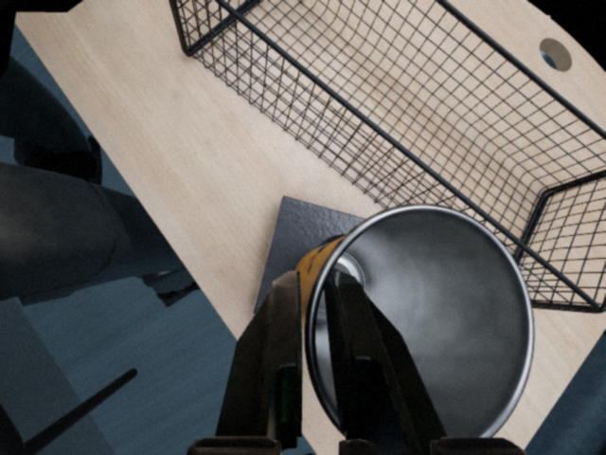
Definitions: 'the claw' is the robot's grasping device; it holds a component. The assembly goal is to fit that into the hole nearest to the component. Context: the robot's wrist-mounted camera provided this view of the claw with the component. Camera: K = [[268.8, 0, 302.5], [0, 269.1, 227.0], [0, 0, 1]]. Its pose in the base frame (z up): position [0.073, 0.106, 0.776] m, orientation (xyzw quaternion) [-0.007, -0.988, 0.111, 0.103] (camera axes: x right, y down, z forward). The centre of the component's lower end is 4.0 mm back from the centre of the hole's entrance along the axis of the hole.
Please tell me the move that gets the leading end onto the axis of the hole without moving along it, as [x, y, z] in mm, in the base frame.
[-15.3, -8.6, 0.0]
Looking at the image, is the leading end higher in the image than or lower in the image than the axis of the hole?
Lower
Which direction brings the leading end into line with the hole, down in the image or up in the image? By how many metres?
0.0075 m up
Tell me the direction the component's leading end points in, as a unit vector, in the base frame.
[-0.01, -0.14, -0.99]
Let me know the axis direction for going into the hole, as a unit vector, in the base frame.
[0.00, 0.00, -1.00]
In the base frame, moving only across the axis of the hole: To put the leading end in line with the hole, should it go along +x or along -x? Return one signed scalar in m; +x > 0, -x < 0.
-0.0153
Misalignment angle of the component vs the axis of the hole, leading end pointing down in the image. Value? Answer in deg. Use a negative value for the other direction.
-8
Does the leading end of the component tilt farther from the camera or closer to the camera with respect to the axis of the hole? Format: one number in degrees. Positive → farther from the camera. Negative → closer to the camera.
1
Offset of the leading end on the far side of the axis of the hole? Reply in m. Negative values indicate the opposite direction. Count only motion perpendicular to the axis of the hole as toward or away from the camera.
-0.0159
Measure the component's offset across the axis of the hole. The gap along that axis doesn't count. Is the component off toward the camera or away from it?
toward
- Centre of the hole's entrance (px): (347, 273)
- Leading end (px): (330, 285)
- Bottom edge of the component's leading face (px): (333, 325)
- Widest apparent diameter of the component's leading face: 80 px
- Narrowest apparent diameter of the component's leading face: 75 px
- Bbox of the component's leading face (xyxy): [291, 246, 366, 326]
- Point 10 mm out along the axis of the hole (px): (352, 272)
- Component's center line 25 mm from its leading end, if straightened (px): (341, 285)
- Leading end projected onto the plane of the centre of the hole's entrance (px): (328, 285)
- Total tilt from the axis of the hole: 8 degrees
